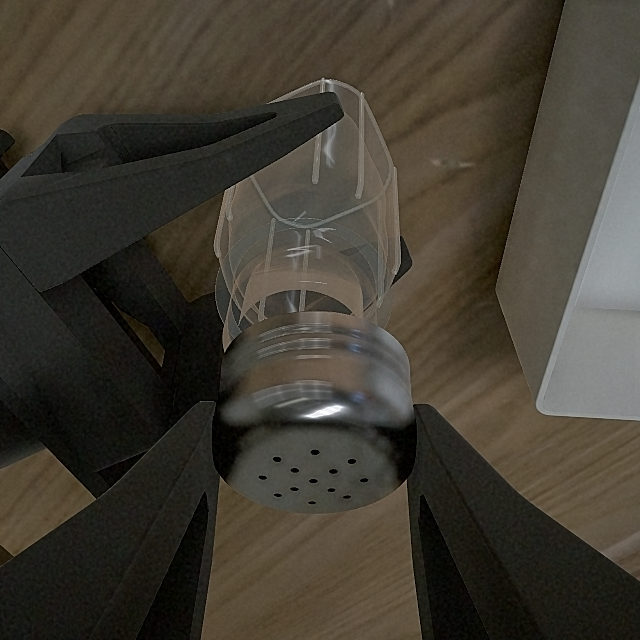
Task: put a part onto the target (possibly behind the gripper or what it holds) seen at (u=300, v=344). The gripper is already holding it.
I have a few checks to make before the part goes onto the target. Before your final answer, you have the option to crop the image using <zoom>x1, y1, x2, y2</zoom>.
<zoom>140, 230, 480, 570</zoom>
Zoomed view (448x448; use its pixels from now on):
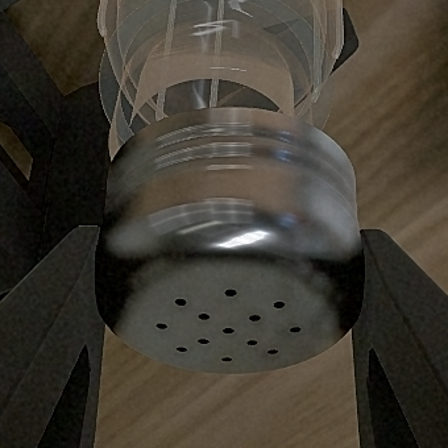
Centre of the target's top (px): (211, 150)
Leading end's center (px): (231, 189)
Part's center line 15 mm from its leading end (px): (229, 285)
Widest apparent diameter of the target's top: 206 px
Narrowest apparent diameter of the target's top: 162 px
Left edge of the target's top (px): (107, 143)
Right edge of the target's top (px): (314, 157)
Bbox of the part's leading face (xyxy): [107, 105, 354, 257]
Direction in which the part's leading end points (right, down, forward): [0.01, -0.74, 0.67]
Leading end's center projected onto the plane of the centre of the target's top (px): (233, 142)
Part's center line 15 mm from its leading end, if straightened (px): (227, 267)
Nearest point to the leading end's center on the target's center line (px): (207, 197)
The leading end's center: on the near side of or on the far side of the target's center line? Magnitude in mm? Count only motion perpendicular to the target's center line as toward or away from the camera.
2 mm to the near side
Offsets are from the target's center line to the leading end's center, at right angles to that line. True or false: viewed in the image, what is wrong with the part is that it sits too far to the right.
True
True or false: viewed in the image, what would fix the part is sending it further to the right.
False
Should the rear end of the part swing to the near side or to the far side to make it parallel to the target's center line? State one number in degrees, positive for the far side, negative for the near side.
-13
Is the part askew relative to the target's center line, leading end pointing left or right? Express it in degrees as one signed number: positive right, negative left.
-2
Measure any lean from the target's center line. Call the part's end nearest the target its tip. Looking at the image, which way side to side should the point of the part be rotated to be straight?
Right
